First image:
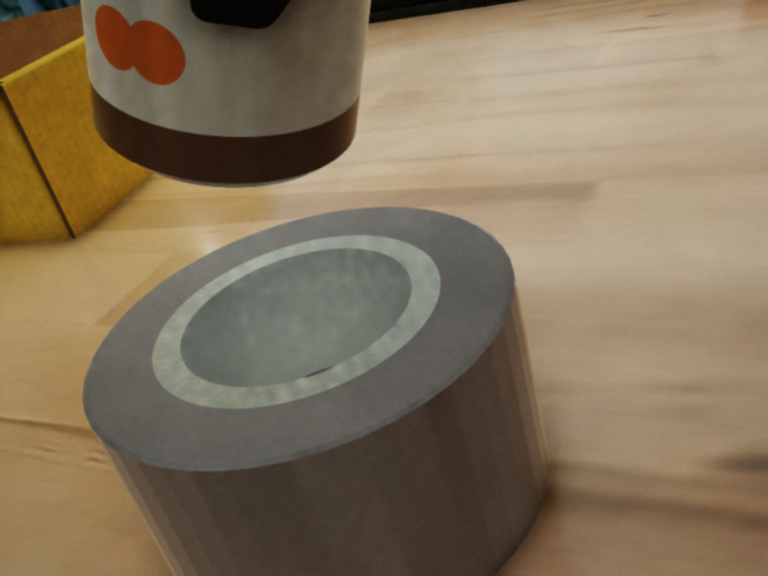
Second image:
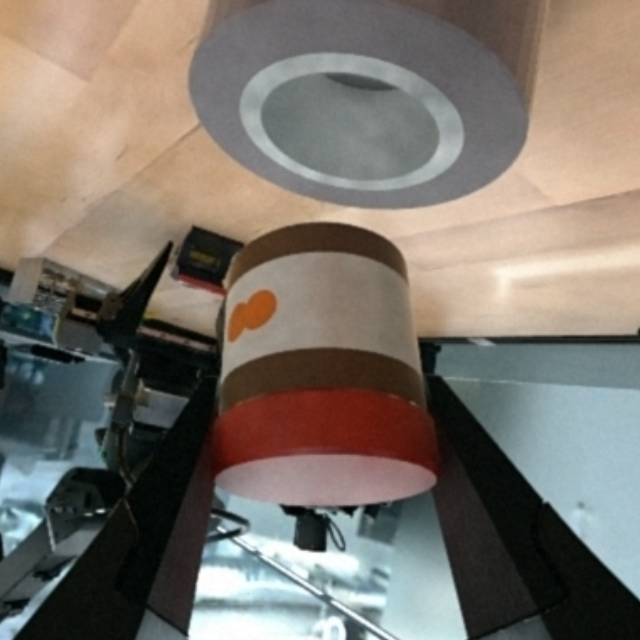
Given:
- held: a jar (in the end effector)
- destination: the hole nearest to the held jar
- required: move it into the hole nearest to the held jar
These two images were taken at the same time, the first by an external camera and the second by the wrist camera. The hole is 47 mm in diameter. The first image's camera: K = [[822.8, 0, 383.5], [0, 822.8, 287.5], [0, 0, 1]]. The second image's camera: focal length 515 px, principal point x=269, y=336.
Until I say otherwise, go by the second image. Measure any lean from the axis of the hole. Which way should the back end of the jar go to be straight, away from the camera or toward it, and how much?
Away from the camera, 19 degrees.
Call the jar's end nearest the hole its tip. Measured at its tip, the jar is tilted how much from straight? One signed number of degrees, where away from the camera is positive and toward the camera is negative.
+19°
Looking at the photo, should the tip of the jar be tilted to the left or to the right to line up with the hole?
To the right.
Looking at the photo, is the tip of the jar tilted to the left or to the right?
To the left.
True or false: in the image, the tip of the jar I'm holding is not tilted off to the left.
False
